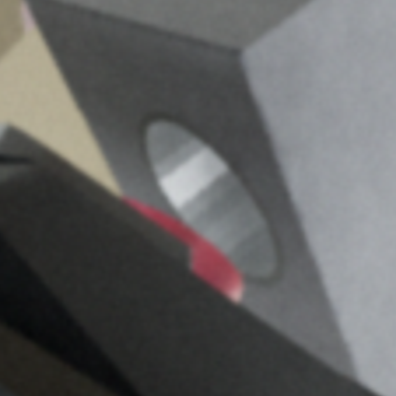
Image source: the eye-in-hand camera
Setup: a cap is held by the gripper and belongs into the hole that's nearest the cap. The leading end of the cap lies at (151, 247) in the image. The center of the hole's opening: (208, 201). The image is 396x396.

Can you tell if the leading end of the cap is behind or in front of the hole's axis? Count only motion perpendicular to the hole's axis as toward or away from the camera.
in front
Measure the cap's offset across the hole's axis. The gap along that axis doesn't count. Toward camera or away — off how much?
12.0 mm toward the camera.
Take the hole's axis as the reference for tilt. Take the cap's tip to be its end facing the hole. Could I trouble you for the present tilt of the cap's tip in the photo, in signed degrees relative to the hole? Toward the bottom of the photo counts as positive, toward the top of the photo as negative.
-21°
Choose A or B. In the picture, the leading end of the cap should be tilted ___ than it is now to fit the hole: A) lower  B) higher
A
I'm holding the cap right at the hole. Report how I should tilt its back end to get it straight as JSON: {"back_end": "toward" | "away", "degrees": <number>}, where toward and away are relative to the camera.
{"back_end": "away", "degrees": 4}
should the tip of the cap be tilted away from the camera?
no
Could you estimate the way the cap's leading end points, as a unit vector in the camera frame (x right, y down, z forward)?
[0.46, -0.84, 0.28]
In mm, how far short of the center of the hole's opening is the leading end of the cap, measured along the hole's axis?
17.6 mm
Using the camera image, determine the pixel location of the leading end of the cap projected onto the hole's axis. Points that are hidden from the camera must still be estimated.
(136, 257)
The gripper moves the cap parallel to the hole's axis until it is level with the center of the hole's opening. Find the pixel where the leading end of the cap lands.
(228, 187)
